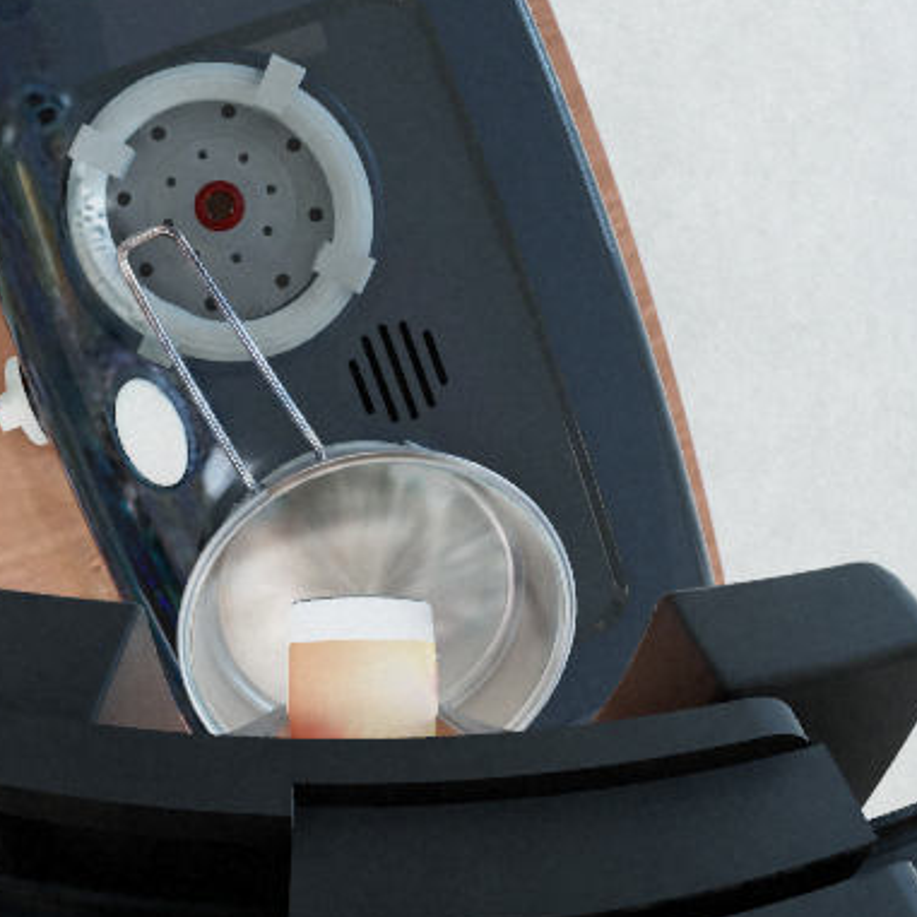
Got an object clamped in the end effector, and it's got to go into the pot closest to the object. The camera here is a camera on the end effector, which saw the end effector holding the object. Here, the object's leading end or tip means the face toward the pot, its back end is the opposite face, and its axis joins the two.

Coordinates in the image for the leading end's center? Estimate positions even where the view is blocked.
(358, 700)
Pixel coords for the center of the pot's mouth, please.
(386, 645)
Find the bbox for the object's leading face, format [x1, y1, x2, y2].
[288, 590, 430, 787]
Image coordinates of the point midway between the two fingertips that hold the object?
(354, 721)
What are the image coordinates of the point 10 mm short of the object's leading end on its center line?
(359, 732)
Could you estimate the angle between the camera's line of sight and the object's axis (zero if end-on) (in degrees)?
42.4
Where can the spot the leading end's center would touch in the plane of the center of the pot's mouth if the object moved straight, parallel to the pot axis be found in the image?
(343, 650)
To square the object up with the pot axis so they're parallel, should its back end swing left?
no
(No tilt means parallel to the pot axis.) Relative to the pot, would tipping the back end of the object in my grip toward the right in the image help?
Yes
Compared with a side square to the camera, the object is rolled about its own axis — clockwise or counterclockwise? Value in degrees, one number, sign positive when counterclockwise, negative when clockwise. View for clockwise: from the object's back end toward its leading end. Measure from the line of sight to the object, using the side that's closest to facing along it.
-2.1
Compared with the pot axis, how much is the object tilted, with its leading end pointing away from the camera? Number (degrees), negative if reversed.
-9.2
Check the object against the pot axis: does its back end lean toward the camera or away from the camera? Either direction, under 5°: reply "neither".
away
